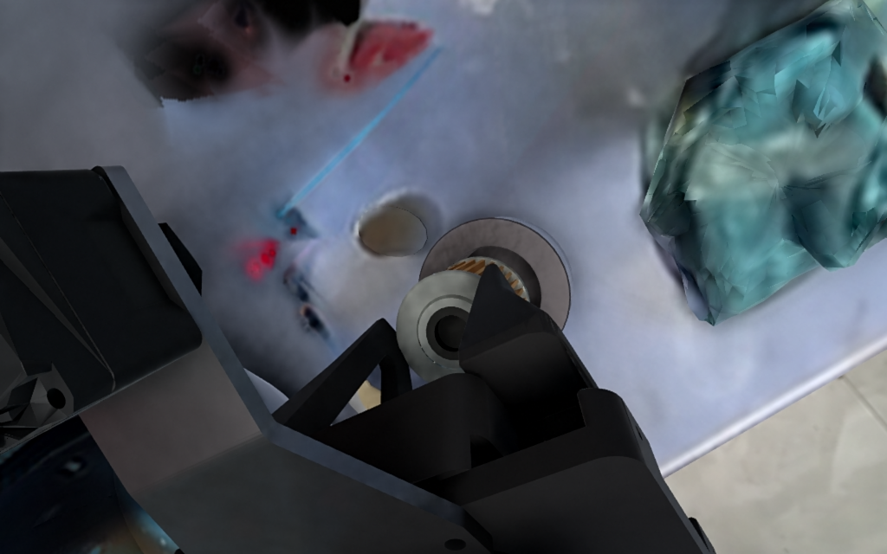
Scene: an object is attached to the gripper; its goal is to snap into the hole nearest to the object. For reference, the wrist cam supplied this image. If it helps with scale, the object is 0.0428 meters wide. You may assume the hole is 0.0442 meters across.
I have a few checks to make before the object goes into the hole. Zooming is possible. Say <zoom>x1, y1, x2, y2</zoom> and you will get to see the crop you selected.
<zoom>350, 170, 570, 390</zoom>
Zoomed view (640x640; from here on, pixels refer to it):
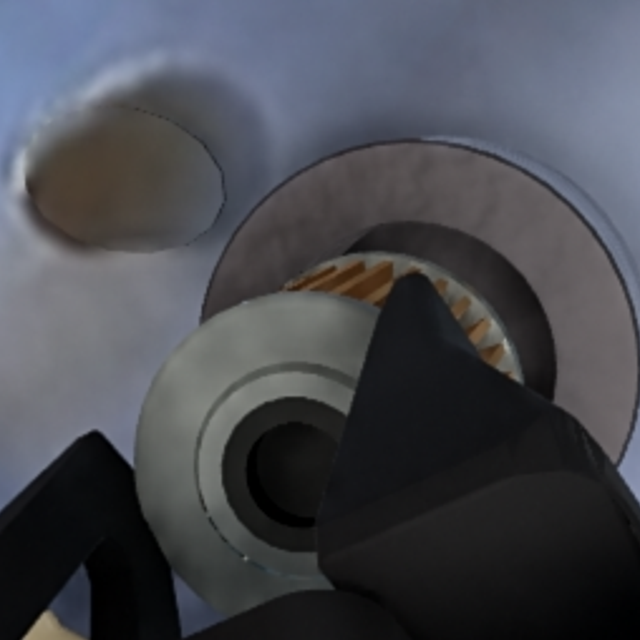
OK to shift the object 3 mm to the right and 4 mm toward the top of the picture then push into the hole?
Yes. It's already straight, so go ahead.
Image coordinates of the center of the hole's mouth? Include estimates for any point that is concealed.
(410, 365)
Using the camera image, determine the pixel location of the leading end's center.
(379, 393)
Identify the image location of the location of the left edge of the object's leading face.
(241, 387)
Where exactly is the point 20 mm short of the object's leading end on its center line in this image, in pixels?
(351, 422)
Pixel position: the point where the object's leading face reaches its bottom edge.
(378, 532)
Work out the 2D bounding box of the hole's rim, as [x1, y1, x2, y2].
[271, 222, 555, 506]
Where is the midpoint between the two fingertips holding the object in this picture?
(270, 392)
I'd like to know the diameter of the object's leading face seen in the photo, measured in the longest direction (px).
288 px
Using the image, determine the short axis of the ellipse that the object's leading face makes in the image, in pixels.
273 px
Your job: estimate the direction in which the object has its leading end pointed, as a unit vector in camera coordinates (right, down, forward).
[0.26, -0.14, 0.95]
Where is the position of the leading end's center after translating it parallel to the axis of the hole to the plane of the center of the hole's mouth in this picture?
(387, 387)
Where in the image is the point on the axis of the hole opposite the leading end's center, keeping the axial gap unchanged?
(402, 371)
